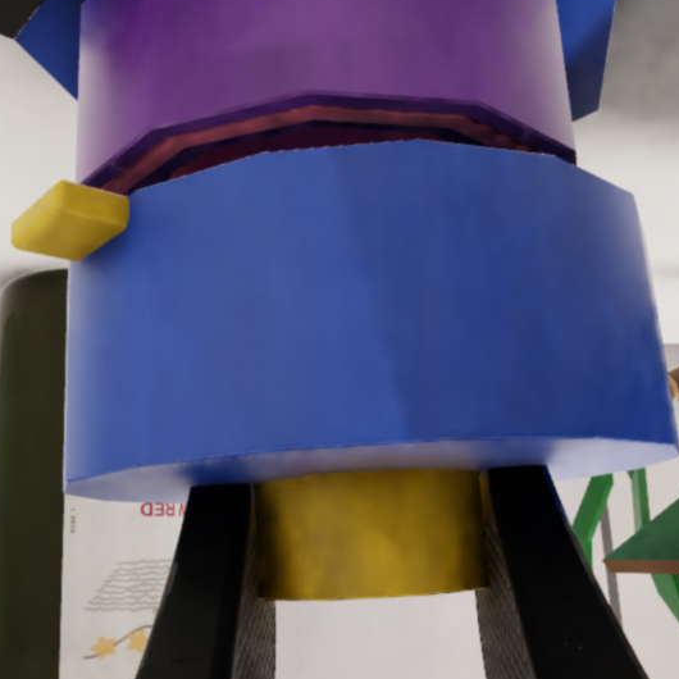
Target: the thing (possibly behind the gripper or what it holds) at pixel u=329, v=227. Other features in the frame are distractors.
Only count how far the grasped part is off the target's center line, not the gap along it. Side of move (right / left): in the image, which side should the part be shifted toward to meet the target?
Left
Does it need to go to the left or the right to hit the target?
left
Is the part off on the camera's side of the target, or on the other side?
the other side
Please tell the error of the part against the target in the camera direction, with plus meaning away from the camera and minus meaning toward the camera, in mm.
+3 mm
